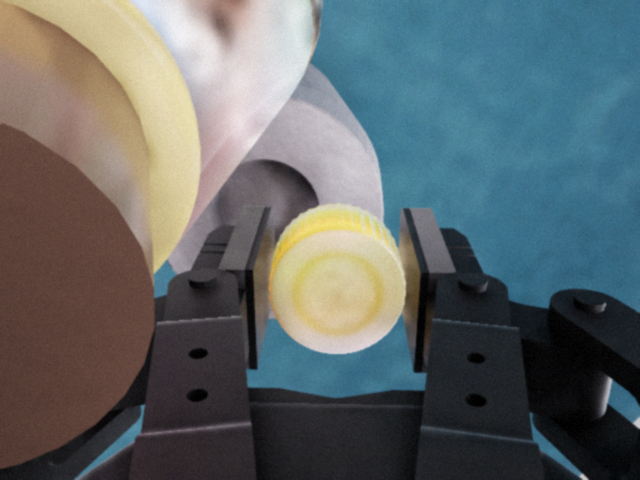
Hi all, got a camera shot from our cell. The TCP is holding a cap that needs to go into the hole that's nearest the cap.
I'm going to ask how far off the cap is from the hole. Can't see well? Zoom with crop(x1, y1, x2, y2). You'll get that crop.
crop(100, 110, 470, 480)
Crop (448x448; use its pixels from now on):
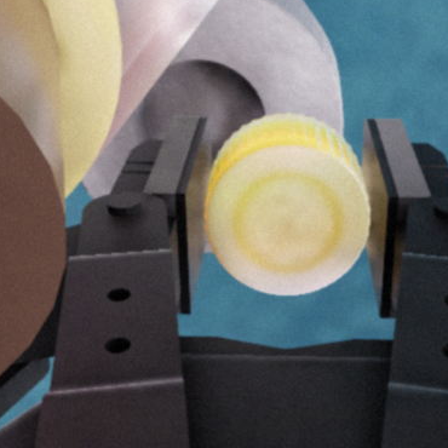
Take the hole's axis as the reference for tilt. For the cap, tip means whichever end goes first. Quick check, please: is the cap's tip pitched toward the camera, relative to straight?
No
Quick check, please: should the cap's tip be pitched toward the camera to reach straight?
Yes
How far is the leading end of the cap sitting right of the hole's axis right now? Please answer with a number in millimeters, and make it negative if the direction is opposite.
+21.5
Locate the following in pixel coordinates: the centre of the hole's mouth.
[200, 125]
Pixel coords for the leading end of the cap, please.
[286, 186]
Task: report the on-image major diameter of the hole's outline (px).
134 px
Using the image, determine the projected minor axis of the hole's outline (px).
125 px
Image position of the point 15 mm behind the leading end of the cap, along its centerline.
[287, 212]
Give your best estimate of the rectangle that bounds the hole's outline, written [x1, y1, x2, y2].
[134, 60, 266, 186]
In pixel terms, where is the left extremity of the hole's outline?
[135, 107]
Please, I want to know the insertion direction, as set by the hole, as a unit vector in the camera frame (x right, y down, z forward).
[0.06, -0.33, 0.94]
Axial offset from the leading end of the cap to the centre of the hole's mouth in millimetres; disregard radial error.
29.9 mm
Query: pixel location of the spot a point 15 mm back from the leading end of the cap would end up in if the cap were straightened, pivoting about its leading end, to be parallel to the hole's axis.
[283, 216]
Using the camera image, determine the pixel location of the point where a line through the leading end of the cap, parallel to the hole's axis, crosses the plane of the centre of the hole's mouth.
[290, 140]
